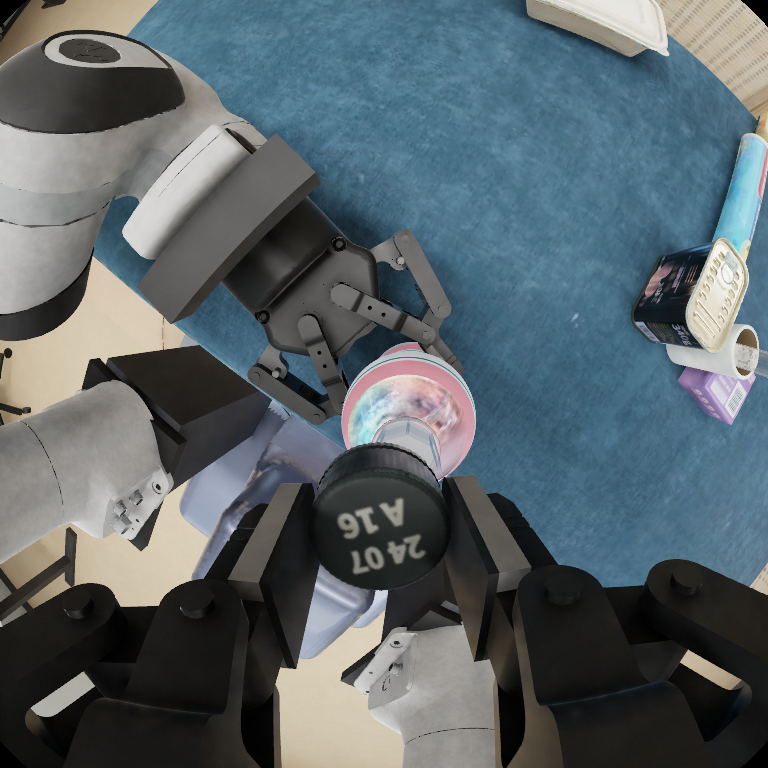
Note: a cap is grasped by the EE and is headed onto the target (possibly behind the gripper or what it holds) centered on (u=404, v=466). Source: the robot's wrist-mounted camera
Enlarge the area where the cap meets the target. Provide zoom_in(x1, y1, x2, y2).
zoom_in(270, 380, 480, 590)
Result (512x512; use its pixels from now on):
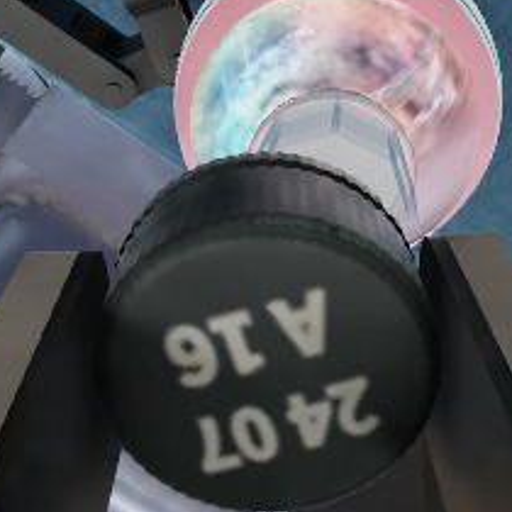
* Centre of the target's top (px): (326,211)
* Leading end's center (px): (265,294)
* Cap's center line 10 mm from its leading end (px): (266,338)
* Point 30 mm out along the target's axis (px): (314,314)
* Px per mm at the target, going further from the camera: 6.5
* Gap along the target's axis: 34.2 mm
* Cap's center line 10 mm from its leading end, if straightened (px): (254,343)
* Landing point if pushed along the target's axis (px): (292,180)
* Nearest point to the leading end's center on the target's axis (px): (312,334)

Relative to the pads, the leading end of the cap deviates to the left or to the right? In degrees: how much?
0°

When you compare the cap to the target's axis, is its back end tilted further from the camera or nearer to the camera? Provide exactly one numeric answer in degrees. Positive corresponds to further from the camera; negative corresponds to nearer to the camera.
-4

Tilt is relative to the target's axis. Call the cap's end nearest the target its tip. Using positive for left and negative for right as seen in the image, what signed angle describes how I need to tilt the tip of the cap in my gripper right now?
-6°

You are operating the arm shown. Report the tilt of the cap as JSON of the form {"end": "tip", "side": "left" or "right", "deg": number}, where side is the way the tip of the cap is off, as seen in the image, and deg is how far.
{"end": "tip", "side": "left", "deg": 6}

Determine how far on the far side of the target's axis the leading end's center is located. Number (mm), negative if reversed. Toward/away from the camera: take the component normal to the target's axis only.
-3.8

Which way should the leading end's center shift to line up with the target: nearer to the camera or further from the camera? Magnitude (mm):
3.8 mm further
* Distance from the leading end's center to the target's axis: 6.6 mm
